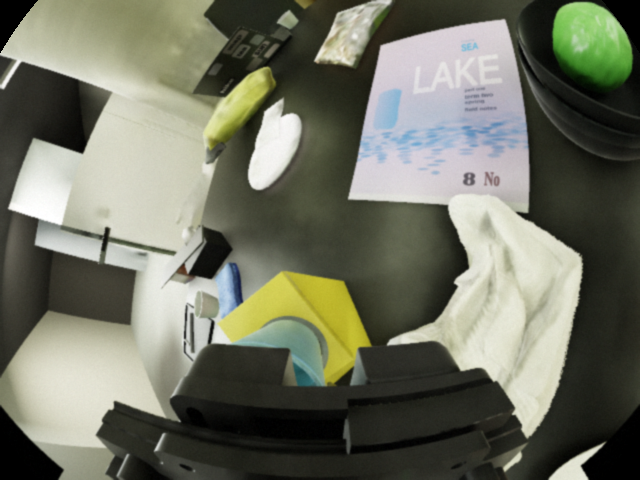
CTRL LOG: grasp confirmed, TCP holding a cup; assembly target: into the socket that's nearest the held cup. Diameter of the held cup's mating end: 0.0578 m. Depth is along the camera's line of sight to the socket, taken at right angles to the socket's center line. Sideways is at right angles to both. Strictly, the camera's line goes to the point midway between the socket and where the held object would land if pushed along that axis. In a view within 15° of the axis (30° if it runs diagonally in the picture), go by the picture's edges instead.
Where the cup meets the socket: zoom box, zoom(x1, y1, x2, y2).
zoom(220, 260, 360, 400)
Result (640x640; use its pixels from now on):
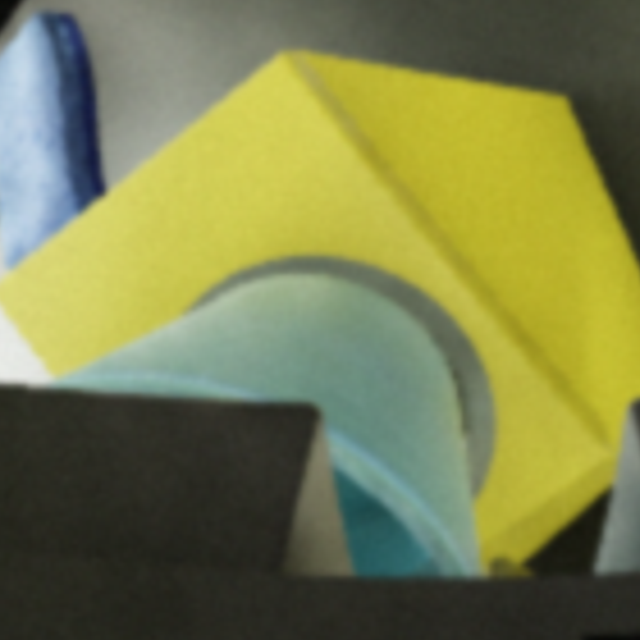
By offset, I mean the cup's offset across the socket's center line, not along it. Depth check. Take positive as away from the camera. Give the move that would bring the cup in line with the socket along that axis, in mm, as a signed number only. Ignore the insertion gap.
+7.2
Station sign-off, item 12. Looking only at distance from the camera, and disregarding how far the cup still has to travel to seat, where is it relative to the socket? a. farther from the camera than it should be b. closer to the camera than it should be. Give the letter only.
b
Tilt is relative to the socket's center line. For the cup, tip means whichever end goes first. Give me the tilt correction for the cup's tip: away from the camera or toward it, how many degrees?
Away from the camera, 6°
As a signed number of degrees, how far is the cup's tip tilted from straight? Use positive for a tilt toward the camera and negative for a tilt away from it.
+6°
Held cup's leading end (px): (314, 406)
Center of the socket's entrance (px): (320, 422)
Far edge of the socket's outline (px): (260, 533)
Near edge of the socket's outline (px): (384, 300)
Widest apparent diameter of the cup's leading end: 289 px
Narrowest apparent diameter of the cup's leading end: 249 px
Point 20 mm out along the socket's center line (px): (302, 457)
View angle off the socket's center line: 22°
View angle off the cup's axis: 27°
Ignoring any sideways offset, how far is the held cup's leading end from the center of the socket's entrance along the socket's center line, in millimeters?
Hard to tell at this size: roughly 0 to 15 mm. A closer look would settle it.
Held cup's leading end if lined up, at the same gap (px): (309, 442)
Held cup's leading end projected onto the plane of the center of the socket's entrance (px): (325, 388)
